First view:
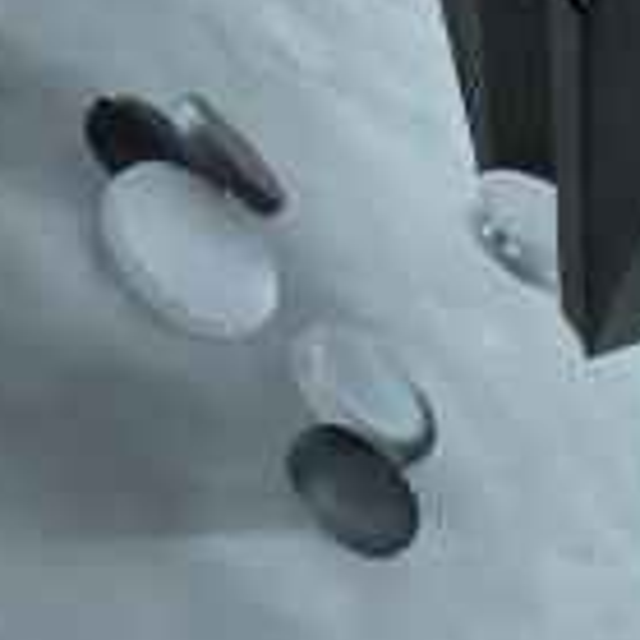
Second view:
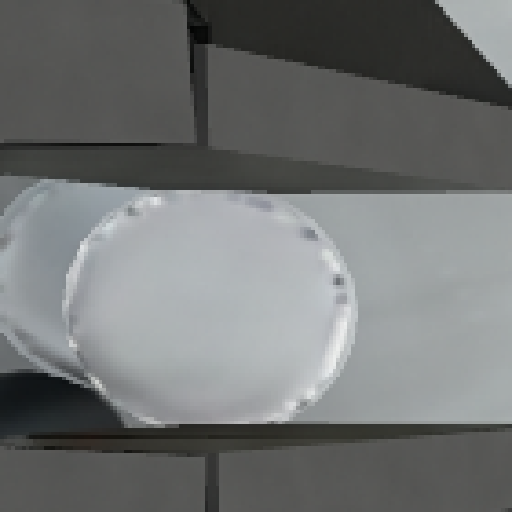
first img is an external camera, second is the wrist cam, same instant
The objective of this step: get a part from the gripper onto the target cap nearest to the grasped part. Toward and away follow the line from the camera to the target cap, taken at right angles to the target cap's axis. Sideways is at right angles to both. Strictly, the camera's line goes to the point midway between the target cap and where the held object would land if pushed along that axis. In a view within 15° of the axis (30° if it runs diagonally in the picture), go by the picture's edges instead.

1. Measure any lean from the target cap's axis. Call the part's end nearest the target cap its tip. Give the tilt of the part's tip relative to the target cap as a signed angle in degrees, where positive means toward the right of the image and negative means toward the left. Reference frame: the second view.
+17°
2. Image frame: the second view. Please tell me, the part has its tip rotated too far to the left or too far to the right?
Too far to the right.
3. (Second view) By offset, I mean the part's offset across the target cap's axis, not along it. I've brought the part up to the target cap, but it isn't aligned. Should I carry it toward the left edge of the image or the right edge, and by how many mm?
The left edge, 0.9 mm
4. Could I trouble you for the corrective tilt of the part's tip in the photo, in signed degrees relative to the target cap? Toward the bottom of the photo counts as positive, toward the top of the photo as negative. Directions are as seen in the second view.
-6°
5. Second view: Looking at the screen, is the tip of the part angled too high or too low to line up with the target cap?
Too low
